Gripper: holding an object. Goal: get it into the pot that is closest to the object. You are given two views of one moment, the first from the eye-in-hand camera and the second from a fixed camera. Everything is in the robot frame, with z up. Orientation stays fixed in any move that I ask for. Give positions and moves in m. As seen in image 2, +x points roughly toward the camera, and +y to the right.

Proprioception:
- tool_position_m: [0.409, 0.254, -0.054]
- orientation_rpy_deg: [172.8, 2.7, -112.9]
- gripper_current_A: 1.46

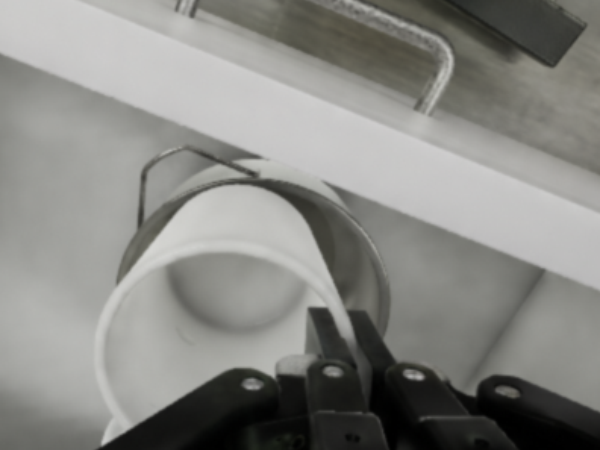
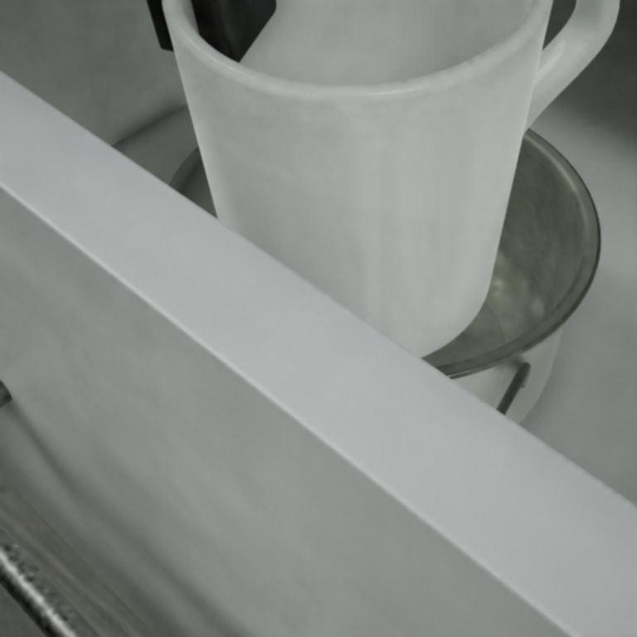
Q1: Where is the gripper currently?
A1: [0.409, 0.254, -0.054]
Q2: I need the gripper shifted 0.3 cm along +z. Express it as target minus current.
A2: [0.000, 0.000, 0.003]
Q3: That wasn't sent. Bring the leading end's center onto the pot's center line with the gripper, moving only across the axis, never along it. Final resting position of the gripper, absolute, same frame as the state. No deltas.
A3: [0.382, 0.259, -0.054]
